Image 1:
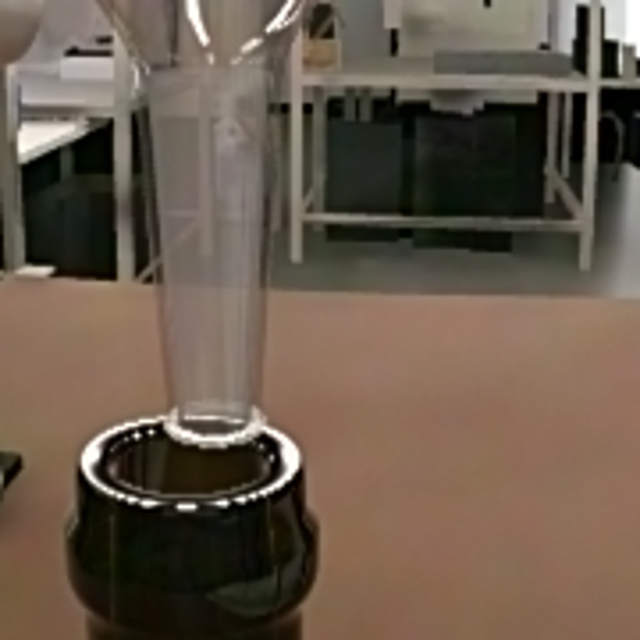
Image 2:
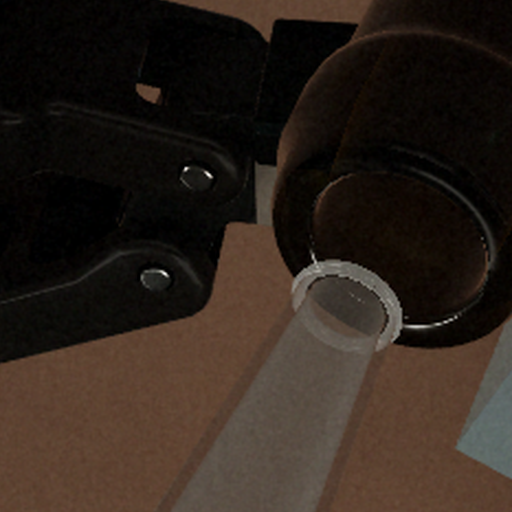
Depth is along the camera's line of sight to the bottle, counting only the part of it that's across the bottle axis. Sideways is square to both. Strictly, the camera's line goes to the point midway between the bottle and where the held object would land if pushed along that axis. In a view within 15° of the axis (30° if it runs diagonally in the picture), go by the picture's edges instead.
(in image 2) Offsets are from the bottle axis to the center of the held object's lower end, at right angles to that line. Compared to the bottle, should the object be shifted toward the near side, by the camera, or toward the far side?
Toward the near side, 4.4 mm.

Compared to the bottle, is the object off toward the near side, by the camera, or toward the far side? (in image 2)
Toward the far side, 4.4 mm.

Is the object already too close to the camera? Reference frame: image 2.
No

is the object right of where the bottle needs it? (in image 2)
no
